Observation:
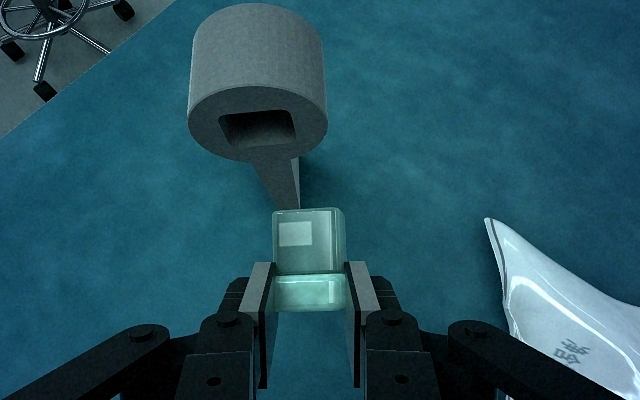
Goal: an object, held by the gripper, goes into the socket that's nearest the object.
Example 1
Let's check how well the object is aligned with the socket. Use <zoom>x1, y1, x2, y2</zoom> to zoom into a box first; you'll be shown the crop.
<zoom>120, 20, 460, 360</zoom>
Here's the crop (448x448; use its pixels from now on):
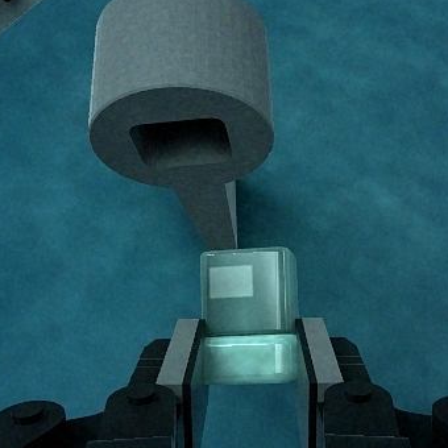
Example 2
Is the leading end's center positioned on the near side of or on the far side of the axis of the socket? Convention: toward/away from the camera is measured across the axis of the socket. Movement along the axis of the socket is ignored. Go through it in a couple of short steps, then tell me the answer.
Leading end at (249,253), socket at (182,144)
Gap along the axis ≈ 32.0 mm
Pushed straight in, it lands at (244,148)
Its miss has a component of 4.1 px to the far side
Scale that way ≈ 2.02 px/mm
Offset = 4.1 / 2.02 = 2.0 mm
=> Far side
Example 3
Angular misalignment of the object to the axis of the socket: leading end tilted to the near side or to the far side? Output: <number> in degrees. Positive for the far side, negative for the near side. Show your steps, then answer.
If it were straight, the object would be seen about 66° from end-on
It's seen about 81° from end-on
Its tail end leans 81 - 66 = 15° to the far side, so its leading end points to the near side
=> -15
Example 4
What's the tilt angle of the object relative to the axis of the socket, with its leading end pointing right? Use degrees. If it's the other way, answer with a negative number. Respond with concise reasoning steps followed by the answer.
Leading end at (249,253)
30 mm back along its center line: (253,374)
If it were straight, that would be at (254,370)
The difference has a component of 0.2 px right
At about 4.15 px/mm, that's 0.2 / 4.15 = 0.0 mm
Its tail end leans asin(0.0 / 30) = 0° that way
=> 0
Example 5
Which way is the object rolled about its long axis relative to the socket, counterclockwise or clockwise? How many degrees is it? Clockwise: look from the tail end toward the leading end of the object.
5° counterclockwise
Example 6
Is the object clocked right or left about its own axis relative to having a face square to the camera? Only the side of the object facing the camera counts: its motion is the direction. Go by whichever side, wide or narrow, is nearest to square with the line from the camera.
Left
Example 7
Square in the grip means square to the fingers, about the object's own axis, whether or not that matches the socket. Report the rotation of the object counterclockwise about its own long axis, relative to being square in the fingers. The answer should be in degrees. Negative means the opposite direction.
11
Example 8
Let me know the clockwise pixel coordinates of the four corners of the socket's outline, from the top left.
(125,125), (223,116), (234,161), (146,169)
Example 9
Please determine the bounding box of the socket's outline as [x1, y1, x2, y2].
[125, 116, 234, 169]
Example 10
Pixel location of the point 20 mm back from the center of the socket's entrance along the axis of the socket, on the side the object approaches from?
(182,209)
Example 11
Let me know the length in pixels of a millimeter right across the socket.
3.7
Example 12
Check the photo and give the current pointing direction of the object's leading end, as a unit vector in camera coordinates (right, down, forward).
[-0.04, -0.98, 0.19]
